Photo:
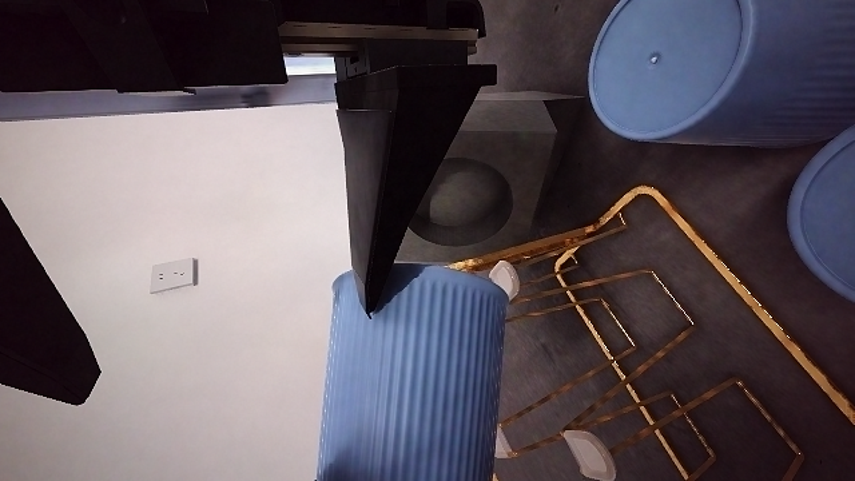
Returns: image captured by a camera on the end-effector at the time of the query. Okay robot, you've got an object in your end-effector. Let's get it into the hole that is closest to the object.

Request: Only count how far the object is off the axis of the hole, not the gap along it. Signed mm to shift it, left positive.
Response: -19.4 mm
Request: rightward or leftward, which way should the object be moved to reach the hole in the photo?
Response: rightward
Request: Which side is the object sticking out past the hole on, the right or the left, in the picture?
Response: left
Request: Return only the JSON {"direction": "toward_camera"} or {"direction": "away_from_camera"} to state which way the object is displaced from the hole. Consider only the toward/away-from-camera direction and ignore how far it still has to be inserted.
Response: {"direction": "toward_camera"}
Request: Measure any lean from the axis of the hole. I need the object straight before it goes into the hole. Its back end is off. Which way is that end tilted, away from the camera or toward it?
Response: Away from the camera.
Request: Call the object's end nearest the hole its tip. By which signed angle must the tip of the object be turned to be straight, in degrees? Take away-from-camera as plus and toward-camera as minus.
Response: +16°
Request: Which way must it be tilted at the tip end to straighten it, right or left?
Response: left
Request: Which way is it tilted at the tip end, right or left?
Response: right
